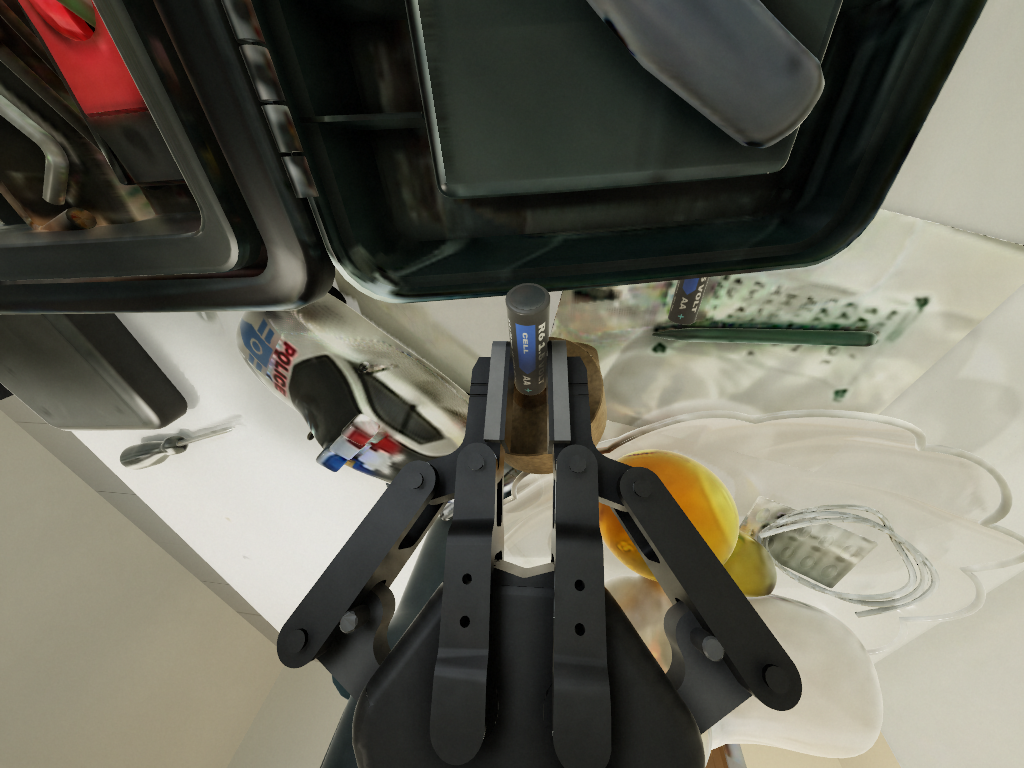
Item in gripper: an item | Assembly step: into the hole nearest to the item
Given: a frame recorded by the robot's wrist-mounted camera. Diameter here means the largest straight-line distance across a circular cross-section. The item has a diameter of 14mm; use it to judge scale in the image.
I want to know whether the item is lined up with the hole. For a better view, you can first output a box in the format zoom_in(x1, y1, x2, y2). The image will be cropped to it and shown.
zoom_in(450, 290, 600, 440)
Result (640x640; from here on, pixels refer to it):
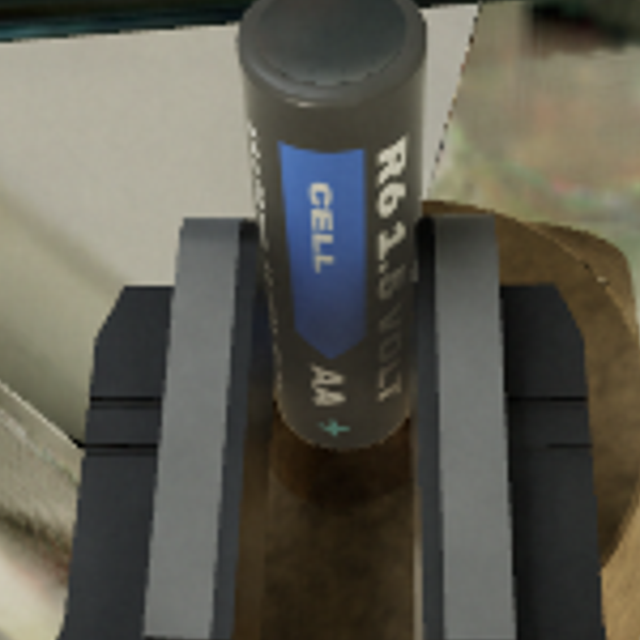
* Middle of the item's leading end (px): (345, 398)
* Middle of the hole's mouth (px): (350, 425)
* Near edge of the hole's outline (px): (384, 496)
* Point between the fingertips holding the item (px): (338, 335)
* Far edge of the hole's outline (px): (318, 359)
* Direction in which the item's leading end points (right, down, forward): [0.07, 0.54, 0.84]
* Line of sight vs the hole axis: 34°
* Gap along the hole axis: 9 mm
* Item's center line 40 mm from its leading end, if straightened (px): (218, 133)
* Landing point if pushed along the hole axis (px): (365, 441)

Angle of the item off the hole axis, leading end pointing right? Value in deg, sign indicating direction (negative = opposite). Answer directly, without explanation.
-12

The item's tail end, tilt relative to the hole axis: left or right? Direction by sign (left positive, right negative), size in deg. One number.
-12

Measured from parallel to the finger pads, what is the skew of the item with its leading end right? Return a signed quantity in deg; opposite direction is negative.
0

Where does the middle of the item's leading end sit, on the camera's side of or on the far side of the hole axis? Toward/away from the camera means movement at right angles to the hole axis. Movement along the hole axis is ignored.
Camera's side

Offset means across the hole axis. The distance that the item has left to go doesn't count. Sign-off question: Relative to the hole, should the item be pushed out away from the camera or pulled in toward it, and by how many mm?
Out away from the camera, 3 mm

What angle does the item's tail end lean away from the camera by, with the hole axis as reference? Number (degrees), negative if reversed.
-5
